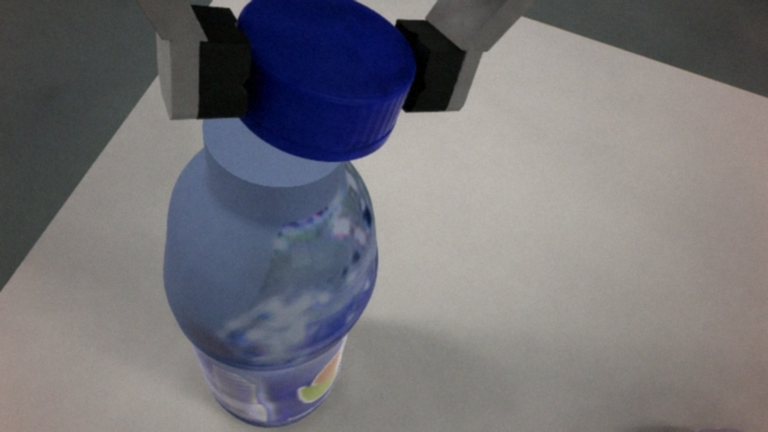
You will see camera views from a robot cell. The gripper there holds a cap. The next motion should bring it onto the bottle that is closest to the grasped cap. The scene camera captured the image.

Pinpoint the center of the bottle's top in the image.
x=277, y=129
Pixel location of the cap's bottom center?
x=314, y=100
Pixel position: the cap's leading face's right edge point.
x=393, y=116
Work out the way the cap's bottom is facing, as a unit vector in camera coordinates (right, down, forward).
[-0.30, 0.59, 0.74]
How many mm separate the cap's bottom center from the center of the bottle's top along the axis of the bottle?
5.4 mm
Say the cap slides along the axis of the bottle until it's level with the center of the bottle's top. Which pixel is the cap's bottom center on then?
x=312, y=115
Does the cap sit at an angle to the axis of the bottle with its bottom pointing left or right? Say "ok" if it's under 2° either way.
left
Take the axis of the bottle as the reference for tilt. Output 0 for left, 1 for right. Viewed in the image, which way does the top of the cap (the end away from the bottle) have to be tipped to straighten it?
0
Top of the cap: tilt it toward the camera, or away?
Toward
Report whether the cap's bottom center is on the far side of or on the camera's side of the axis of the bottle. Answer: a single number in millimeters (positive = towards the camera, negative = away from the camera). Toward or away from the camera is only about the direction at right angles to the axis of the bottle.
-5.7
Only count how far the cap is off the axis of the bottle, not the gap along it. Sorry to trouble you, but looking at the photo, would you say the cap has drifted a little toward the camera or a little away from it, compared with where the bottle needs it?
away
